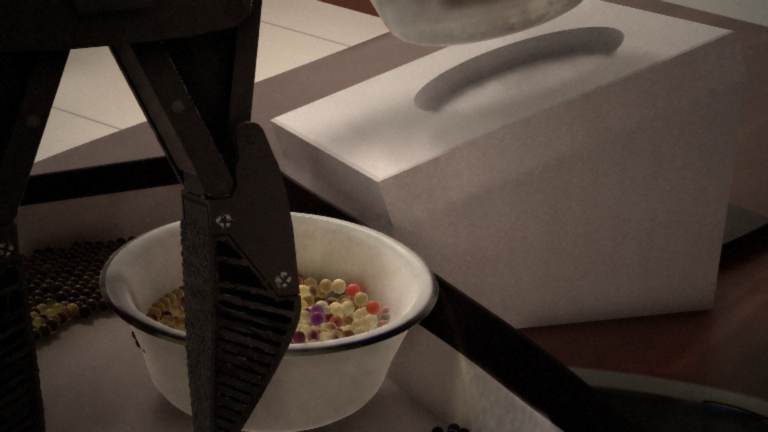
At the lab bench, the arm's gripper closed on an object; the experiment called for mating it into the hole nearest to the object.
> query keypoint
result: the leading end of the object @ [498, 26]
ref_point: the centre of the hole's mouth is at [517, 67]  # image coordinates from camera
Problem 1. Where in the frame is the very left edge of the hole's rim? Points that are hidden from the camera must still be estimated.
[412, 102]

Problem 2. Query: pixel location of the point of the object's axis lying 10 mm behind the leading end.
[492, 1]

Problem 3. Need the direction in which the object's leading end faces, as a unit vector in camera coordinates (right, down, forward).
[0.25, 0.93, 0.26]

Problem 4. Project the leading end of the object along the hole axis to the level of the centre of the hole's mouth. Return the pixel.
[514, 76]

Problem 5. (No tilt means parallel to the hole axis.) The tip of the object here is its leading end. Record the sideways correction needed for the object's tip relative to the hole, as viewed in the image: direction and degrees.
Right, 4°

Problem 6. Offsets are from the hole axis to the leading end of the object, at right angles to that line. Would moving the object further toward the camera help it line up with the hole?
No

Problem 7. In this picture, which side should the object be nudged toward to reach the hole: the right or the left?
It should be nudged toward the right.

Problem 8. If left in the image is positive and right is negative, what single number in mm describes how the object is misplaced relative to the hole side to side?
+2.0 mm

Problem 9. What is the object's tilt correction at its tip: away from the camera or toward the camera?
The tip needs 2° away from the camera.

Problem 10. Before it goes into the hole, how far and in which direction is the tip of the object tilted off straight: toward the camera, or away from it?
2° toward the camera
